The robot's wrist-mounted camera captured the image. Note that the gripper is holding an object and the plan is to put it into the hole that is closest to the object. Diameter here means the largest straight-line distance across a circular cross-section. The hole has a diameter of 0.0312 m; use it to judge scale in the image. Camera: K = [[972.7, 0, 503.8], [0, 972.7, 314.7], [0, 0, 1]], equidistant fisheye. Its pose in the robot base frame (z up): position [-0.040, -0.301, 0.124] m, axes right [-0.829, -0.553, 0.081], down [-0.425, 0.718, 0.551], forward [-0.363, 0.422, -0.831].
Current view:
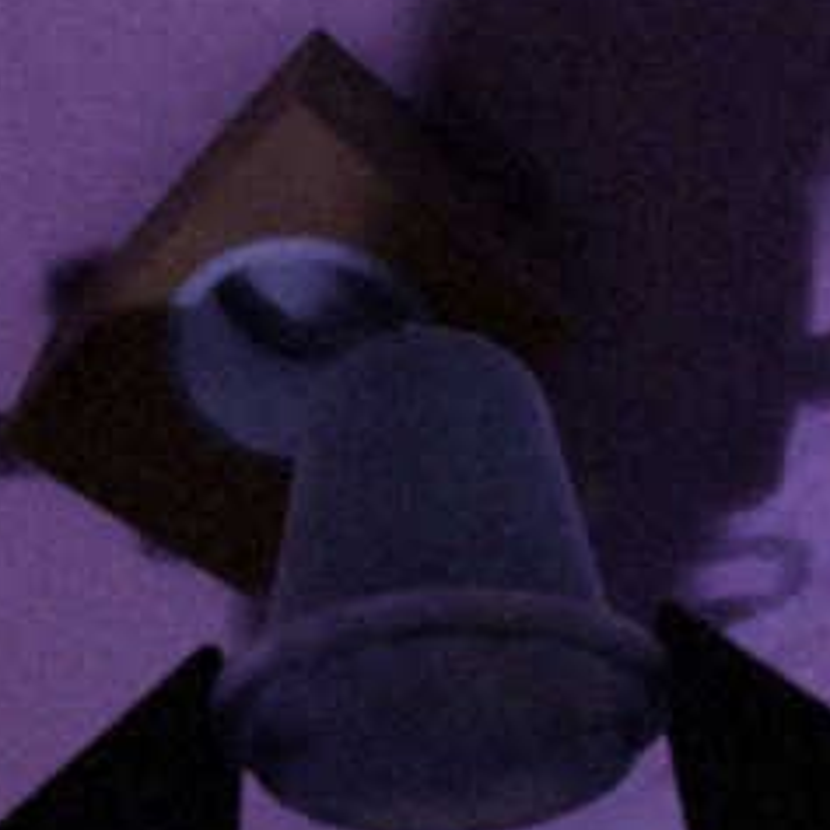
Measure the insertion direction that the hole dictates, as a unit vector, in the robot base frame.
[0.00, 0.00, -1.00]
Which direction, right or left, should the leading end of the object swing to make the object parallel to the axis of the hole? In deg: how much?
2 deg right
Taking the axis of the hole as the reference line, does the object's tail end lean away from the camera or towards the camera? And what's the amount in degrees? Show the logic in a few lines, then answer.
If it were straight, the object would be seen about 39° from end-on
It's seen about 46° from end-on
Its tail end leans 46 - 39 = 7° away from the camera, so its leading end points towards the camera
=> 7 deg away
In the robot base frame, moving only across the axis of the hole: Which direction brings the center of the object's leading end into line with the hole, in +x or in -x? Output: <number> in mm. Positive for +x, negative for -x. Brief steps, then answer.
Move right ≈ -14.4 mm, along [-0.90, -0.43, 0.00]
Move away from the camera ≈ 8.4 mm, along [-0.43, 0.90, 0.00]
x: -14.4 × -0.9 + 8.4 × -0.43 = 9.3 mm
=> 9.3
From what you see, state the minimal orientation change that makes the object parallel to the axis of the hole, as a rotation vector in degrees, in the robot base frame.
[5, 5, 0]
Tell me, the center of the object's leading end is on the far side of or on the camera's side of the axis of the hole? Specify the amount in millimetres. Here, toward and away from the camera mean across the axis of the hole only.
8.4 mm to the camera's side
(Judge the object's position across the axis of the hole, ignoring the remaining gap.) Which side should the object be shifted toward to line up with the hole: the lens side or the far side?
the far side
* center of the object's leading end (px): [426, 409]
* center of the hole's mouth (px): [302, 365]
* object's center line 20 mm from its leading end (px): [434, 565]
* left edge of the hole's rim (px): [179, 356]
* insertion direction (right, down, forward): [-0.08, -0.55, 0.83]
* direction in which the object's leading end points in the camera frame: [-0.09, -0.65, 0.76]
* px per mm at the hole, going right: 8.0
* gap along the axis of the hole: 17.4 mm
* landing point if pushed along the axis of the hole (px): [423, 317]
